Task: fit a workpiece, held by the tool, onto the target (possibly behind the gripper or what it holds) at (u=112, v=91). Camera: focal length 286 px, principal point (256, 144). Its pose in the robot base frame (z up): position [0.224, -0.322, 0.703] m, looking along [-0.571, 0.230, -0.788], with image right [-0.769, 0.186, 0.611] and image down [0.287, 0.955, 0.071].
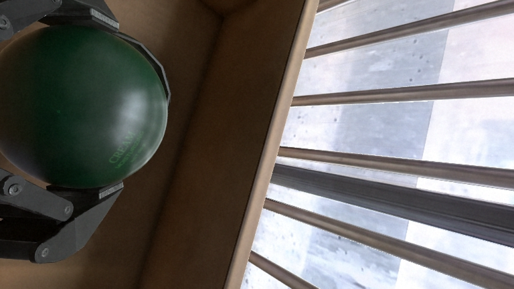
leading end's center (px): (85, 109)
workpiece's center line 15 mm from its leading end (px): (73, 110)
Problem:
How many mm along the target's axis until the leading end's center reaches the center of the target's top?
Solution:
Can't tell exactly from nearly end-on: about 25 to 45 mm. A look from the side would help.
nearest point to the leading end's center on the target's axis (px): (124, 87)
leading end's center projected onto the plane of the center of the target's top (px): (78, 110)
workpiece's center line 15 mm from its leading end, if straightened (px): (90, 108)
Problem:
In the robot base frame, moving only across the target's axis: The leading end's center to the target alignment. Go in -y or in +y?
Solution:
-y
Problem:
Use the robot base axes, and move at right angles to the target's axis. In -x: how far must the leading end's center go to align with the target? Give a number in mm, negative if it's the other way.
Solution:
20.0
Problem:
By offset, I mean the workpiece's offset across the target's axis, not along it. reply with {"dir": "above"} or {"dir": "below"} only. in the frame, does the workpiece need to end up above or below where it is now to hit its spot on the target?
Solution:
{"dir": "above"}
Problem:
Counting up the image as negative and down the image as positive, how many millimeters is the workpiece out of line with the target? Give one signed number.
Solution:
+11.7 mm
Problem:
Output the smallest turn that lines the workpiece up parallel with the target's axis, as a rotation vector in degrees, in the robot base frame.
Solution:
[-3, -24, 0]
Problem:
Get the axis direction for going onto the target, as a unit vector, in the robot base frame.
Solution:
[0.00, 0.00, -1.00]
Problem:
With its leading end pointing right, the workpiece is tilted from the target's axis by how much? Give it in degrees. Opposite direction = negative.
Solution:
24.2
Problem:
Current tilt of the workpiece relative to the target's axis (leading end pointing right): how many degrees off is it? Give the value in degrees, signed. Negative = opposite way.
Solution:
24.2
